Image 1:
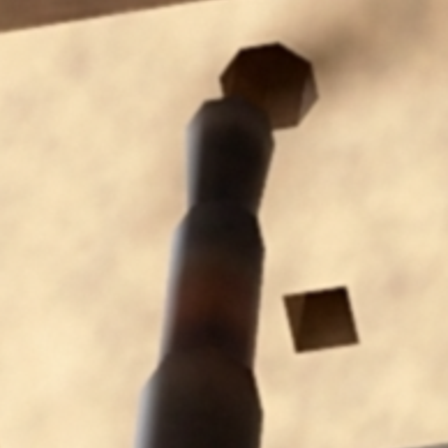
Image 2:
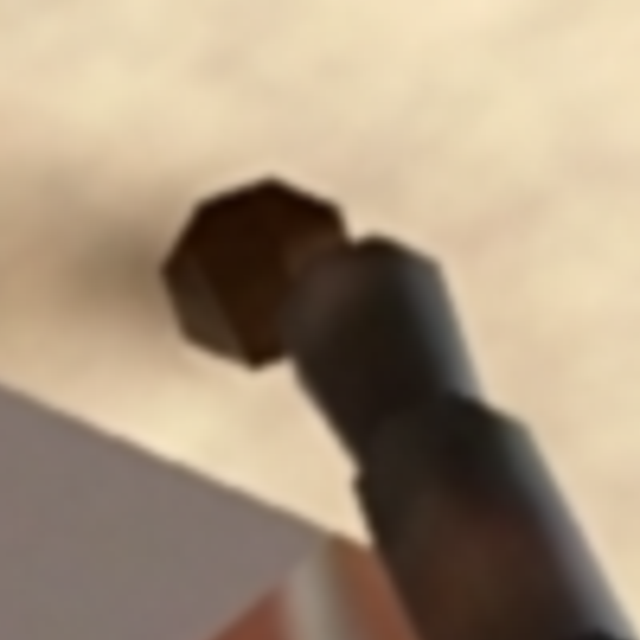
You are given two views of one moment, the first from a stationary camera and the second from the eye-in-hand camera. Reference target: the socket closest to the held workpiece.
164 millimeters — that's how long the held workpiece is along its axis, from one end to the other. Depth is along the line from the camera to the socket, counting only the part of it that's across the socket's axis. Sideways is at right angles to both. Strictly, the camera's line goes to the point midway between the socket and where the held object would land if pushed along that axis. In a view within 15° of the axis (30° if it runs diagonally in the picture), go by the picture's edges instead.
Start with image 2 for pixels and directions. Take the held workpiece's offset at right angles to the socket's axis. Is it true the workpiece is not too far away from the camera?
No
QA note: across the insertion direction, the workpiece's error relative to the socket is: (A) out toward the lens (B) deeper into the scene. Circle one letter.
B
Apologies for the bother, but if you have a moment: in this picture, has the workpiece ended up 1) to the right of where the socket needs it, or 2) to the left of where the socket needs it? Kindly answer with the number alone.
1
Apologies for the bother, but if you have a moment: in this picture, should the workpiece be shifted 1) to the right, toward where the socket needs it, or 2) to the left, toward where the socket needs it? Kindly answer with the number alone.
2
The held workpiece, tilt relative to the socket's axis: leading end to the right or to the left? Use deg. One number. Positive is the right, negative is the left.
1
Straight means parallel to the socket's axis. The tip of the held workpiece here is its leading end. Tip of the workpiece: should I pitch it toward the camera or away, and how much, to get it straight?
Toward, 2°
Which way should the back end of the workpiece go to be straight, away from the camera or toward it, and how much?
Away from the camera, 2 degrees.
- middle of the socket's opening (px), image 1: (268, 87)
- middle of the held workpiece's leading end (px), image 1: (230, 130)
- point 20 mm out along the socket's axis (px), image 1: (248, 197)
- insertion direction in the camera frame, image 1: [0.11, -0.42, 0.90]
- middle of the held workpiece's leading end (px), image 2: (363, 313)
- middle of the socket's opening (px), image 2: (262, 274)
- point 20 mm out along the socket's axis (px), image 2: (356, 453)
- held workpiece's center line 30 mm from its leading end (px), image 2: (496, 582)
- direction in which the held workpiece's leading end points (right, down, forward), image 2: [-0.15, -0.23, 0.96]
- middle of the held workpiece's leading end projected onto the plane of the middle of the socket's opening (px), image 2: (343, 276)
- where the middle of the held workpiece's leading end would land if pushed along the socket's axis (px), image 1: (235, 107)
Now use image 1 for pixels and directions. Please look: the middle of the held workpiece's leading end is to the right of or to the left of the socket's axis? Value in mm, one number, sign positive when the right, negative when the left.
-2
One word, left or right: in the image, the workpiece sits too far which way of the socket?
left
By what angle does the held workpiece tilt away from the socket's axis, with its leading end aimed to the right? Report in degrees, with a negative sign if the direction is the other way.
-2
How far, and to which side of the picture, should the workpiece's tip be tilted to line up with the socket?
2° to the right
